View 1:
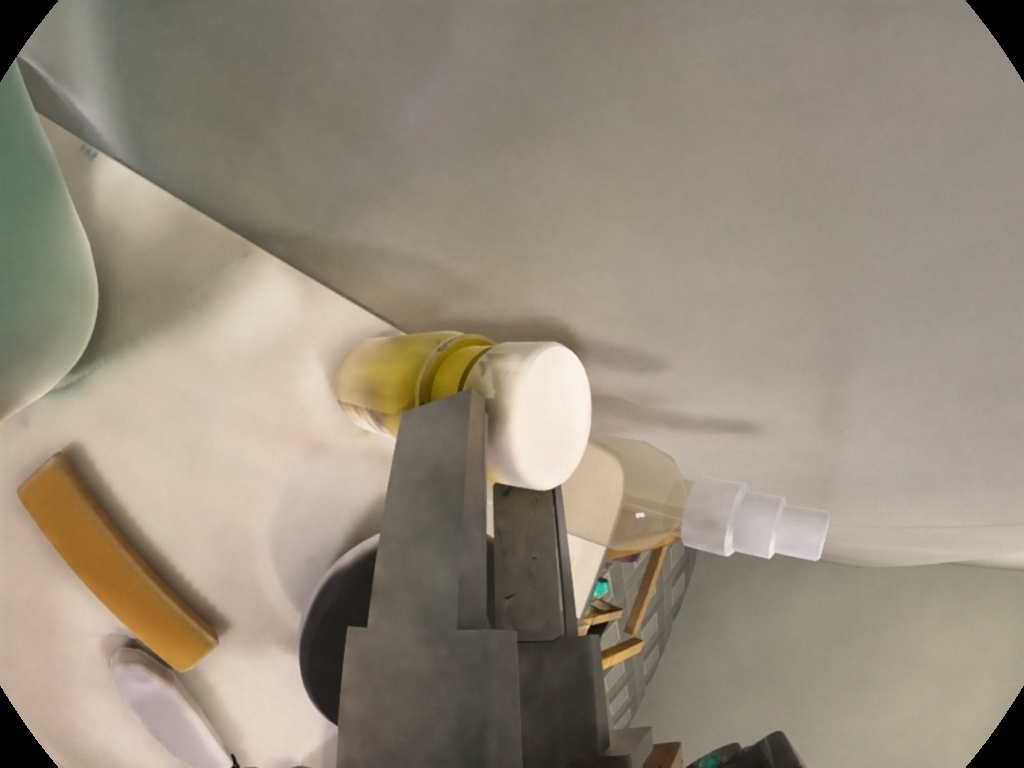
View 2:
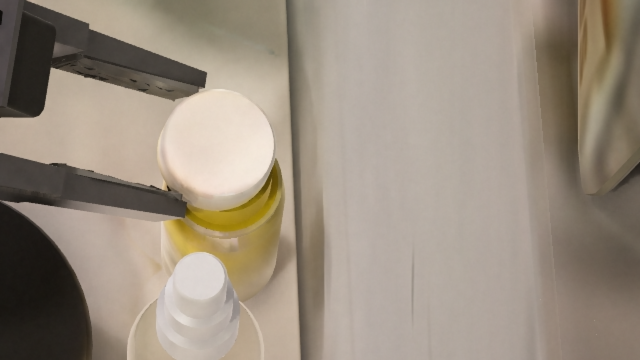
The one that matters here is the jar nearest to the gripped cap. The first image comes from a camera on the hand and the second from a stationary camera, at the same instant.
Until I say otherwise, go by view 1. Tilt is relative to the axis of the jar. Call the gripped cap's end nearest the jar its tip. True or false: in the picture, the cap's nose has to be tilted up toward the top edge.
True
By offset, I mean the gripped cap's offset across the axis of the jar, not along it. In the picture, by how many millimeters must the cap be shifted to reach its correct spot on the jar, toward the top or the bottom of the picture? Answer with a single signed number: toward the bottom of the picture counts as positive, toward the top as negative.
-3 mm
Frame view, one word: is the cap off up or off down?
down
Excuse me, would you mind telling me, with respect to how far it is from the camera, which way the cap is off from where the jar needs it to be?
Too near the camera
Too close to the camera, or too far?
Too close.
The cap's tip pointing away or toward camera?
toward
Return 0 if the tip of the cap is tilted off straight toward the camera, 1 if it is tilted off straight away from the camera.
0
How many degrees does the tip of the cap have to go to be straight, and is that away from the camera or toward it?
9°, away from the camera
